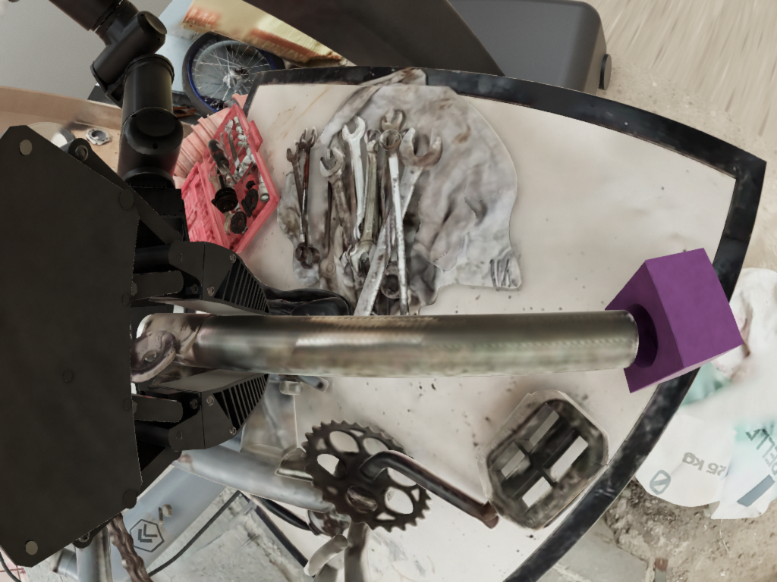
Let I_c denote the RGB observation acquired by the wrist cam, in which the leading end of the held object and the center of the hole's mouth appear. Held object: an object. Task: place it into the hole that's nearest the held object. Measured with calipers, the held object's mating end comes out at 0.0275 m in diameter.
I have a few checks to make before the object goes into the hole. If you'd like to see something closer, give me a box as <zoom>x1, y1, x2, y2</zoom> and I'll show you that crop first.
<zoom>320, 180, 680, 540</zoom>
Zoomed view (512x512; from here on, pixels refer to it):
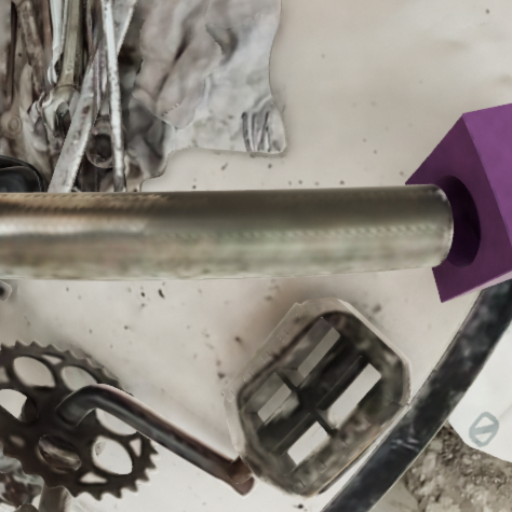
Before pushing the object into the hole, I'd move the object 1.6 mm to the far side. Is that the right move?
Not yet. That move goes the wrong way. Tilt the object's back end 9° toward the bottom of the picture, pivoting on its leading end. Move the object 1.6 mm to the near side. Then slide it straight in.
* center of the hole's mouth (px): (453, 221)
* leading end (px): (432, 225)
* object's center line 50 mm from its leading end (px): (295, 233)
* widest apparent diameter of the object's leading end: 83 px
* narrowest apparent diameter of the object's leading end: 40 px
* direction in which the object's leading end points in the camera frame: [0.99, -0.02, -0.12]
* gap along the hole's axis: 7.8 mm
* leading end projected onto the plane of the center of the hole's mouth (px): (451, 220)
